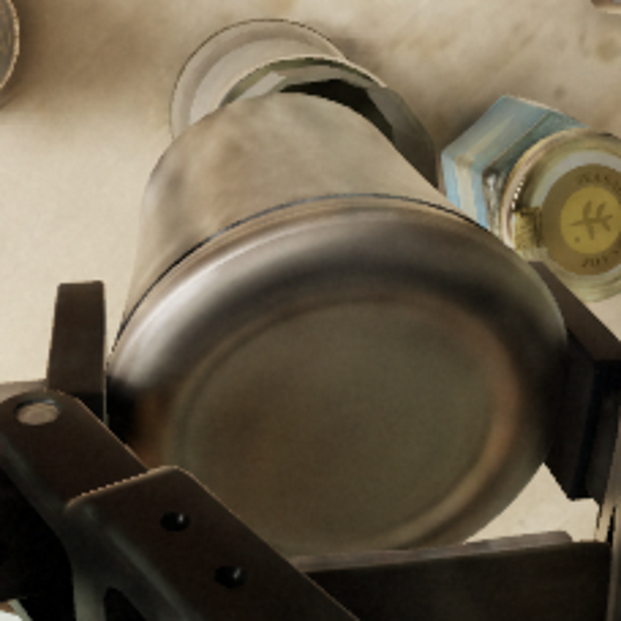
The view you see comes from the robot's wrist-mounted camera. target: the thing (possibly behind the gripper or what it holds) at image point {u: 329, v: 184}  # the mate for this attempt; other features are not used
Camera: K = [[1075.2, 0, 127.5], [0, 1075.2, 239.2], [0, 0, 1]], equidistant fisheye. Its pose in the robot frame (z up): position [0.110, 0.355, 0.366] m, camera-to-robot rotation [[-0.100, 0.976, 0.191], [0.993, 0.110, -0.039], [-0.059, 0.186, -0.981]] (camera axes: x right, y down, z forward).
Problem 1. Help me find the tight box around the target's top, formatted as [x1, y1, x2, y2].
[216, 70, 439, 295]

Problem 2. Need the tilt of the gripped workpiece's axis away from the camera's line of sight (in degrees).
30

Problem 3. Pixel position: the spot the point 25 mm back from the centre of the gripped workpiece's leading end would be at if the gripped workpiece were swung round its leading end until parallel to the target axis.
(287, 244)

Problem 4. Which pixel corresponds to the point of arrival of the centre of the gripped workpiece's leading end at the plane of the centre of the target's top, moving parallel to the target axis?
(271, 208)

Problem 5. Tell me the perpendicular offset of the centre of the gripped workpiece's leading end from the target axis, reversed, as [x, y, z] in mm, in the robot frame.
[-5.8, 10.3, 0.0]

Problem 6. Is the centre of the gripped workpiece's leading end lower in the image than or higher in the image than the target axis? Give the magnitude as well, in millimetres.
4.7 mm lower

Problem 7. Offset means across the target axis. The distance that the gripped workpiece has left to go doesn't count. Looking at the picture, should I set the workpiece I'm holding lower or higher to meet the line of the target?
higher

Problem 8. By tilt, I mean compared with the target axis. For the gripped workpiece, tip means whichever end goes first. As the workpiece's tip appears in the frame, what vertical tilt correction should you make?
Tip tilted down

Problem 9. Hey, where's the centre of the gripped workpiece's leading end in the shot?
(275, 217)

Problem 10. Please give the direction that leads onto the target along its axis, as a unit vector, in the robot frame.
[0.00, 0.00, -1.00]

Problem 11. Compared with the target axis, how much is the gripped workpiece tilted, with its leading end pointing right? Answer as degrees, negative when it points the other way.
-5

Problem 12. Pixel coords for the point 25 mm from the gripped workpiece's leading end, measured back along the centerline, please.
(299, 292)

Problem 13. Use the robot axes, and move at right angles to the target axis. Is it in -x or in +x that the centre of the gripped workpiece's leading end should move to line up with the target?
-x

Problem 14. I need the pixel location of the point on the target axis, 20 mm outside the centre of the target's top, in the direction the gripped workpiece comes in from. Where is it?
(343, 200)

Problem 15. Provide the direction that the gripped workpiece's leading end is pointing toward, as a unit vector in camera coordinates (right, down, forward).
[-0.04, -0.49, 0.87]

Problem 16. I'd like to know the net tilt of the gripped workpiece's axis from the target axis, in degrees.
19

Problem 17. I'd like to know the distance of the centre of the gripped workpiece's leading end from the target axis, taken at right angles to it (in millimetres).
11.8
